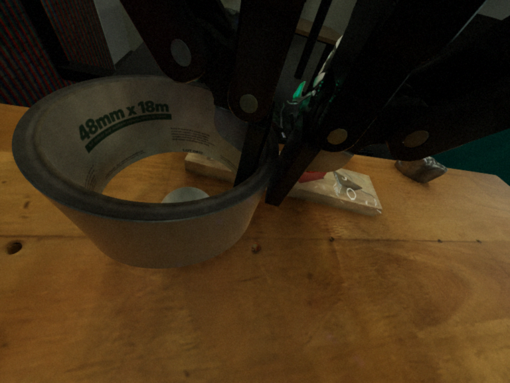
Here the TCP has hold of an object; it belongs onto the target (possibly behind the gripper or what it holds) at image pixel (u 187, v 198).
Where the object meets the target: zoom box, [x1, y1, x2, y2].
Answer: [20, 40, 290, 310]
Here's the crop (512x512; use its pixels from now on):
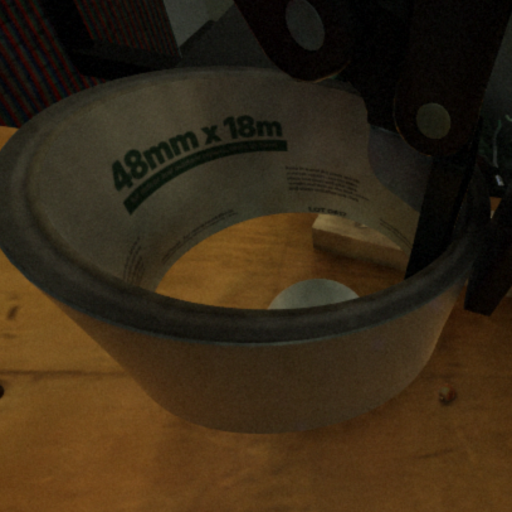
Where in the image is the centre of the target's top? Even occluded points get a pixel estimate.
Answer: (316, 300)
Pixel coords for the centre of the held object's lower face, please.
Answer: (303, 290)
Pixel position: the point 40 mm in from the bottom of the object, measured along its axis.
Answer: (292, 188)
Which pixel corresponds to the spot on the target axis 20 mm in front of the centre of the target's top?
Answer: (314, 262)
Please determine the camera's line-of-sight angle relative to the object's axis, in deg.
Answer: 37°
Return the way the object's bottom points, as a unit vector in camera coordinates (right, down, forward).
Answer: [-0.24, 0.61, 0.75]
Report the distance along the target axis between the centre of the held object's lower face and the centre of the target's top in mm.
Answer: 9 mm
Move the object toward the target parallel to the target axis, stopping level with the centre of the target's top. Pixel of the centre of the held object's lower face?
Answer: (305, 307)
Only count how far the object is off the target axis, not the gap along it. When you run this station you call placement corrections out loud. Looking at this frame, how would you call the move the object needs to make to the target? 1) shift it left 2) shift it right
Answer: 2
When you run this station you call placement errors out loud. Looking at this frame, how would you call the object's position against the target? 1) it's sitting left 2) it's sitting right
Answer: 1
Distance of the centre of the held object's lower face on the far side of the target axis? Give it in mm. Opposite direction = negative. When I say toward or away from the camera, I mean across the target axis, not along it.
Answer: -3
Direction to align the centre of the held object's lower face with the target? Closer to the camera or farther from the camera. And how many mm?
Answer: farther, 3 mm
